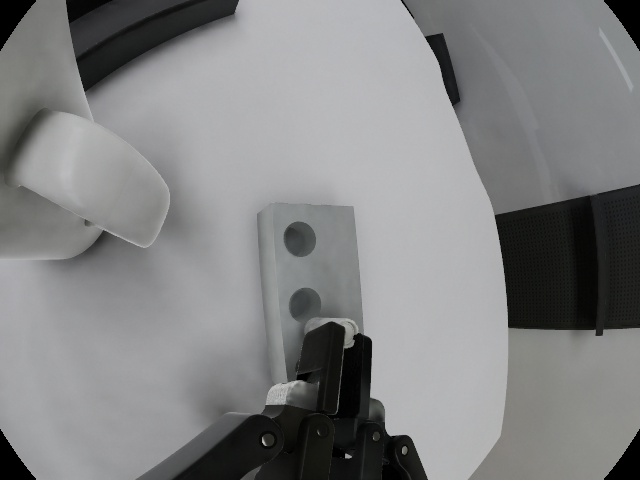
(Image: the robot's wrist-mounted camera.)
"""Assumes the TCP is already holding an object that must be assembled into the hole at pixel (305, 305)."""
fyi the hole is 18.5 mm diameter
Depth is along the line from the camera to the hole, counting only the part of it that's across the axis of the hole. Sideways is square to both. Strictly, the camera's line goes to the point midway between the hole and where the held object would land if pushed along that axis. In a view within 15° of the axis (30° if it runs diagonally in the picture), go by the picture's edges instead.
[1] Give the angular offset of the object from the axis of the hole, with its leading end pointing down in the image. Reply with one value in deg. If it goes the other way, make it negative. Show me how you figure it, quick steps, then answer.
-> Leading end at (316, 330)
20 mm back along its center line: (337, 332)
If it were straight, that would be at (337, 338)
The difference has a component of 5.7 px up in the image
At about 2.15 px/mm, that's 5.7 / 2.15 = 2.7 mm
Its rear end leans asin(2.7 / 20) = 8° that way, so its leading end points down in the image
So: +8
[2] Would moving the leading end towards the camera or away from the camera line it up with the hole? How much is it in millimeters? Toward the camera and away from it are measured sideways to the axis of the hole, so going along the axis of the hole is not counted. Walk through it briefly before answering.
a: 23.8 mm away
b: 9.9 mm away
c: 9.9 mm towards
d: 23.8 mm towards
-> Leading end at (316, 330), hole at (305, 305)
Gap along the axis ≈ 1.2 mm
Pushed straight in, it lands at (315, 330)
Its miss has a component of 16.8 px away from the camera
Scale that way ≈ 1.69 px/mm
Offset = 16.8 / 1.69 = 9.9 mm
So: c
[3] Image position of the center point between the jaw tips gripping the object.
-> (337, 336)
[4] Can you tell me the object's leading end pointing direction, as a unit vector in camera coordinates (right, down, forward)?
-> [-0.49, 0.25, 0.83]
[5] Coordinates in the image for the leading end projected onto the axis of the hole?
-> (306, 305)
